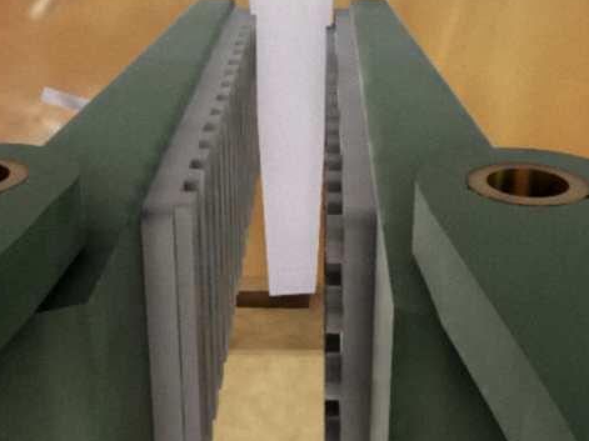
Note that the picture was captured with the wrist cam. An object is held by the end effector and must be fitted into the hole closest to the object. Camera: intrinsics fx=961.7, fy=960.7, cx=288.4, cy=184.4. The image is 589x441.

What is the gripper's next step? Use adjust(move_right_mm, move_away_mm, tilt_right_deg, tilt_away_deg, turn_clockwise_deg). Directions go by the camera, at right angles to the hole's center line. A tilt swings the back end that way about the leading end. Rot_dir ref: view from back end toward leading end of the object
adjust(-3.0, -2.1, 0, 4, -1)
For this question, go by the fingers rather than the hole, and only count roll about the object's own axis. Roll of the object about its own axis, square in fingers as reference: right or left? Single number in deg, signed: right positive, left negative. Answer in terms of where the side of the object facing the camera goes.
-1
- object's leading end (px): (292, 289)
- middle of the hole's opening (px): (271, 299)
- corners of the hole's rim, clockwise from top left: (235, 290), (309, 291), (309, 308), (231, 308)
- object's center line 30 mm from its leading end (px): (290, 79)
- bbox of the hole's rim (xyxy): [231, 290, 309, 308]
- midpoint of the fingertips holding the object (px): (291, 94)
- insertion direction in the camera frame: [0.01, 0.96, 0.29]
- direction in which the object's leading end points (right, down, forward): [0.01, 0.94, 0.35]
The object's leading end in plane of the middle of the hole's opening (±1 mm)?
yes
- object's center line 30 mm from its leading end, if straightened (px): (290, 75)
